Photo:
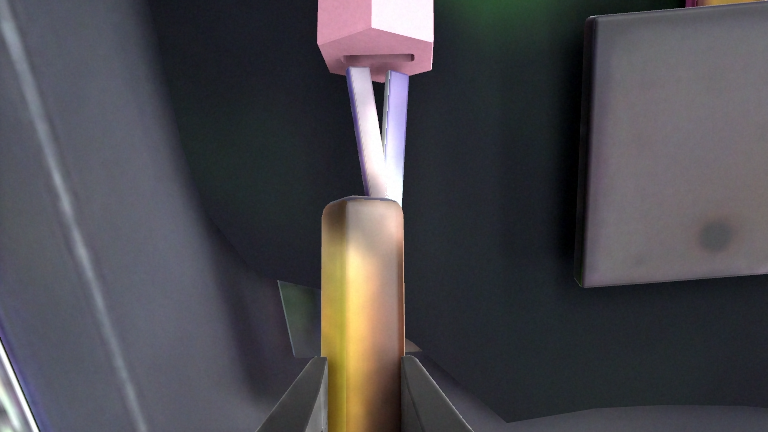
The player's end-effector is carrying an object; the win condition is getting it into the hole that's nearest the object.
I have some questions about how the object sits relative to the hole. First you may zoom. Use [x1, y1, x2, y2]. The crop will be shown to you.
[250, 0, 580, 330]
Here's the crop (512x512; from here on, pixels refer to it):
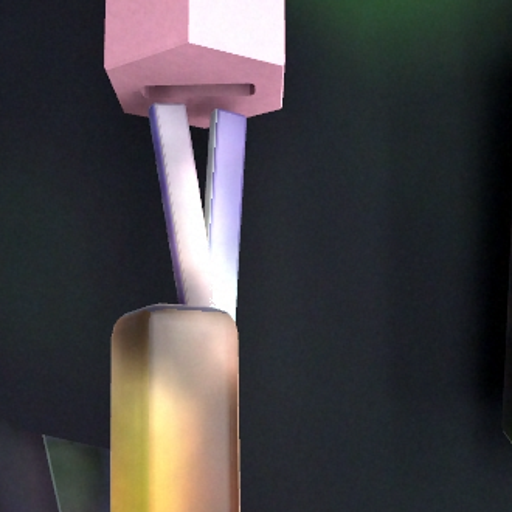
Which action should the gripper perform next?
Roll the object 30 deg counterclockwise, as seen from its back end. Then guide it straight in.
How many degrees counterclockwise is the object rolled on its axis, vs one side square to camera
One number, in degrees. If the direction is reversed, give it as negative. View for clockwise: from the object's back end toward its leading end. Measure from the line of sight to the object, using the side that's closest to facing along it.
-26
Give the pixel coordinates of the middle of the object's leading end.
x=198, y=106
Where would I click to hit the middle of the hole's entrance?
x=198, y=90
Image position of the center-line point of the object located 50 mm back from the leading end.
x=198, y=412
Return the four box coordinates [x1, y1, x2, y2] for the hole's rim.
[139, 82, 255, 98]
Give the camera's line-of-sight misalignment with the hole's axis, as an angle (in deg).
65 deg
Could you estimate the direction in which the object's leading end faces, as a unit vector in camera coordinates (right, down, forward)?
[0.00, -0.99, 0.11]
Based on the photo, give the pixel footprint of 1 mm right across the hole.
6.1
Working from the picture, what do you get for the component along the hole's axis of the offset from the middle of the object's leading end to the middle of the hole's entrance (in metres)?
0.0025 m
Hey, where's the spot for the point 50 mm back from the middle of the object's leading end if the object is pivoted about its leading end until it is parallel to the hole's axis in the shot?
x=196, y=412
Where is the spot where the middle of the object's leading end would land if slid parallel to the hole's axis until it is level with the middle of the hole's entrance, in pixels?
x=198, y=91
